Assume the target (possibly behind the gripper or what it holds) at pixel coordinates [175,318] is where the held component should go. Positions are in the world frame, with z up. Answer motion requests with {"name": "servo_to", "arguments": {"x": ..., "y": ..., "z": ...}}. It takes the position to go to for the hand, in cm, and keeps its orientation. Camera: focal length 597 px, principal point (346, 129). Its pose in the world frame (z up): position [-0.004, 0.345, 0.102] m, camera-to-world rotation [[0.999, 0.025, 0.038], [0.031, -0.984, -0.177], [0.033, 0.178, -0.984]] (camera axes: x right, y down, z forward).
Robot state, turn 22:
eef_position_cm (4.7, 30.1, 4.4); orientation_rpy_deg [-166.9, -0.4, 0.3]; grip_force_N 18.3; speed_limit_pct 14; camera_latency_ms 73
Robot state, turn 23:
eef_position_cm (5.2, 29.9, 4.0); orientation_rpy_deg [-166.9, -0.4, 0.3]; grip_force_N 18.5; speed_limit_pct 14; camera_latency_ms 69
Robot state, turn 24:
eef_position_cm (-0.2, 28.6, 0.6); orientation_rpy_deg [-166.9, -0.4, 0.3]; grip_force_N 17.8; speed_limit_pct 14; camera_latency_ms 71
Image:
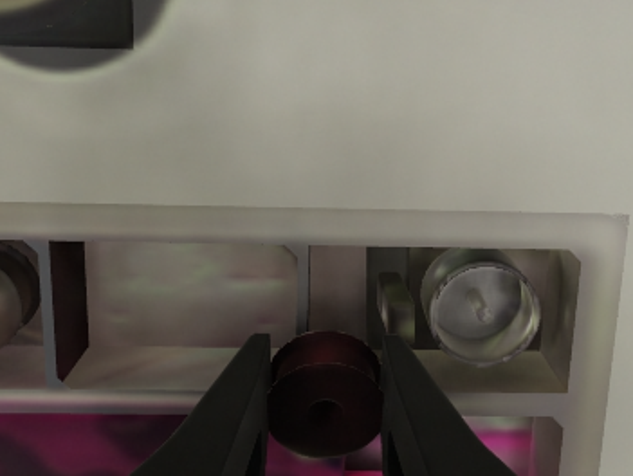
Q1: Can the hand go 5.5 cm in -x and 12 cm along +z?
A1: {"name": "servo_to", "arguments": {"x": -5.7, "y": 28.6, "z": 12.6}}
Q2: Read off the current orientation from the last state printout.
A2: [-166.9, -0.4, 0.3]
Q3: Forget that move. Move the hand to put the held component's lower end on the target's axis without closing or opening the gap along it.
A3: {"name": "servo_to", "arguments": {"x": -3.0, "y": 29.5, "z": 0.6}}
